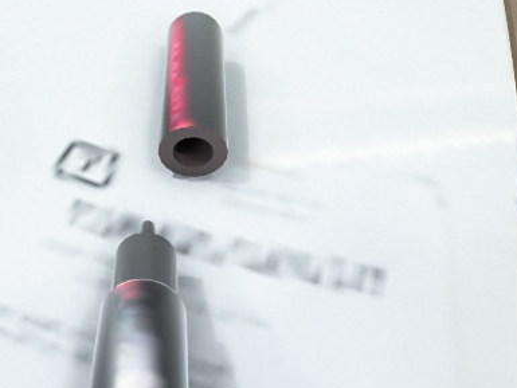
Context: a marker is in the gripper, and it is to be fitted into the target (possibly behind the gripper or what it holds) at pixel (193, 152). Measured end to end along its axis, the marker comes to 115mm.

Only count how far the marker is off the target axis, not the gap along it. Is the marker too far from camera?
Yes
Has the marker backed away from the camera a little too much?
Yes
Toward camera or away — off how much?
3.9 mm away from the camera.
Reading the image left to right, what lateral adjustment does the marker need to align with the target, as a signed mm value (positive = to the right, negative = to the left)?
+8.7 mm
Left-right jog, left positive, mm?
-8.7 mm
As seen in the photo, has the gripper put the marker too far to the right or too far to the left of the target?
It has put it too far to the left.
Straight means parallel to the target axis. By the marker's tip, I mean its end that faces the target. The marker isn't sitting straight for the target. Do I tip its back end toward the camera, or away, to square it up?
Away
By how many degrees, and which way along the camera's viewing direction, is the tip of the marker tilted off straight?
19° away from the camera
